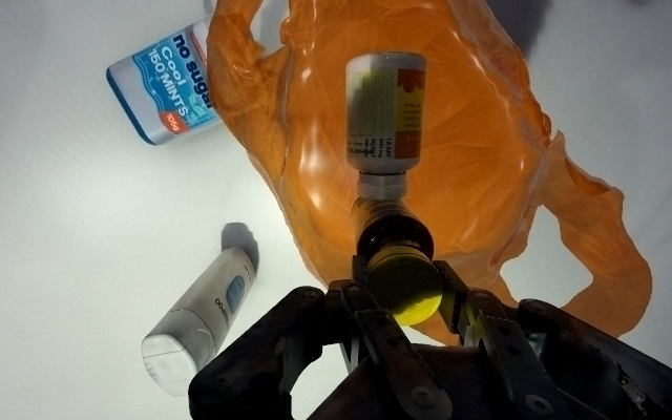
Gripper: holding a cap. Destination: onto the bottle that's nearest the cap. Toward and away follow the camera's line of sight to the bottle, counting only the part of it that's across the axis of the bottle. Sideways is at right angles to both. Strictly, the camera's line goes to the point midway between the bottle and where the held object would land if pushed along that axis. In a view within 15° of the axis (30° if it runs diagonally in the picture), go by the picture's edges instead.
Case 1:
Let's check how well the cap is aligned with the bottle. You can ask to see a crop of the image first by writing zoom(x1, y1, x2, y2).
zoom(340, 200, 450, 310)
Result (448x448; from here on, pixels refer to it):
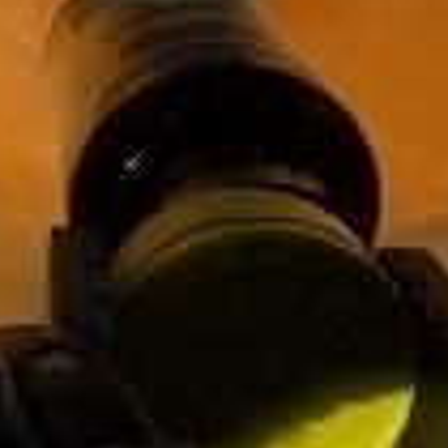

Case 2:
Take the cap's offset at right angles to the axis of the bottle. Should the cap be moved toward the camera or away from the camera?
toward the camera

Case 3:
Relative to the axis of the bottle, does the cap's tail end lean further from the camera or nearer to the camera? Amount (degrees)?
nearer, 3°

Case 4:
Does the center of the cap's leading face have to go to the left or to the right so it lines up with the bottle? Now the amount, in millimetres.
right, 4 mm

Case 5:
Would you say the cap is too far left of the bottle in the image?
Yes

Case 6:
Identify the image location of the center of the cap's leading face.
[238, 324]

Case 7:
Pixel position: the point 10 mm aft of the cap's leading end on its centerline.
[252, 362]

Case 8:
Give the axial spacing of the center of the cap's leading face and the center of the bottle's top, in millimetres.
4 mm

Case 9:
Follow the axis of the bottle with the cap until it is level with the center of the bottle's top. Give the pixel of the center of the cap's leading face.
[232, 309]

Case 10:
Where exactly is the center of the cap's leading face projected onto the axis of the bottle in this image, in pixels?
[265, 304]
